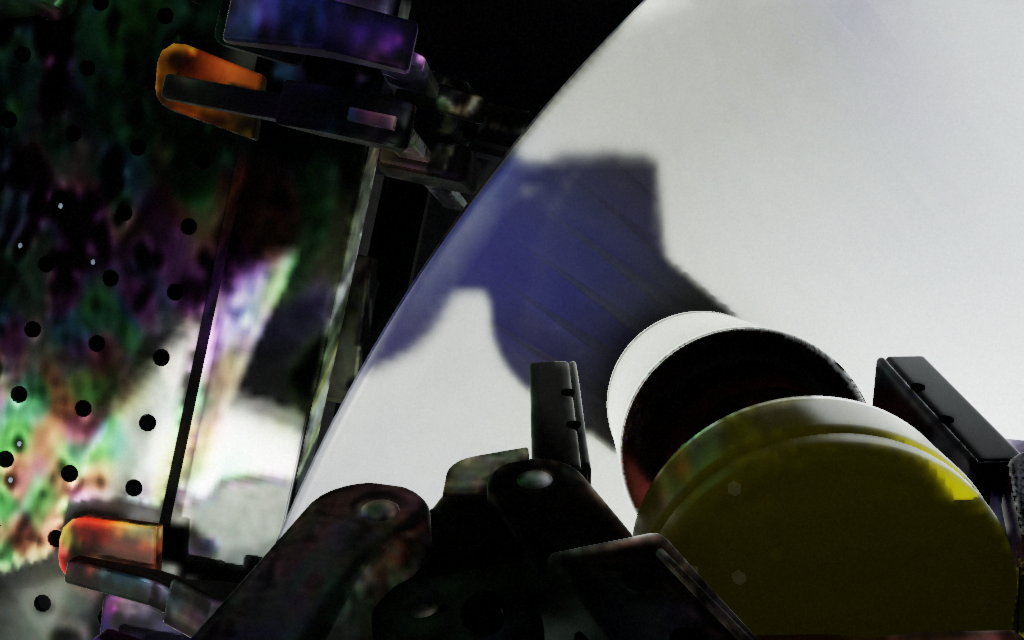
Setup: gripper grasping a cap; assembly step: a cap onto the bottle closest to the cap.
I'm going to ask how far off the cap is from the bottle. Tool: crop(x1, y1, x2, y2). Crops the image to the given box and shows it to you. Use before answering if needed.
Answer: crop(454, 70, 1024, 640)
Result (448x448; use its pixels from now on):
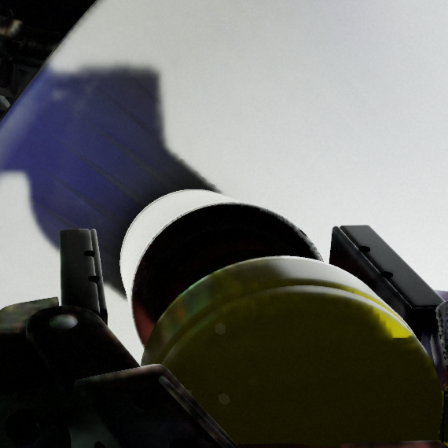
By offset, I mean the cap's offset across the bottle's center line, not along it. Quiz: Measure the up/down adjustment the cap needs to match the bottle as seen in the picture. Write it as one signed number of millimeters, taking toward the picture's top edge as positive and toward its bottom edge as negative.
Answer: -3.3 mm
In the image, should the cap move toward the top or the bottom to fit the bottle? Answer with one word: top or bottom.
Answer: bottom
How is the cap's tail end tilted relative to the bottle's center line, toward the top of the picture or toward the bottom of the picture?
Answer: Down
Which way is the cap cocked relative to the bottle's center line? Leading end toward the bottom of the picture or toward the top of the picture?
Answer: Up
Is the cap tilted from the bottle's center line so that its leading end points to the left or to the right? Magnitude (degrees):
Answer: 3° left
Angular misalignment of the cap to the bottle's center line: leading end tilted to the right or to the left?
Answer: Left
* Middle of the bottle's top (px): [249, 322]
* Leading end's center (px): [270, 376]
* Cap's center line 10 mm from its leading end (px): [288, 414]
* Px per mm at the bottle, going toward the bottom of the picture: 4.5
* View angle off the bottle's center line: 16°
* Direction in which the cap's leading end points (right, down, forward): [0.00, -0.32, 0.95]
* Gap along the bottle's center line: 57.6 mm
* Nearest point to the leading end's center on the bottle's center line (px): [322, 399]
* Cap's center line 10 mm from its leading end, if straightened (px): [285, 396]
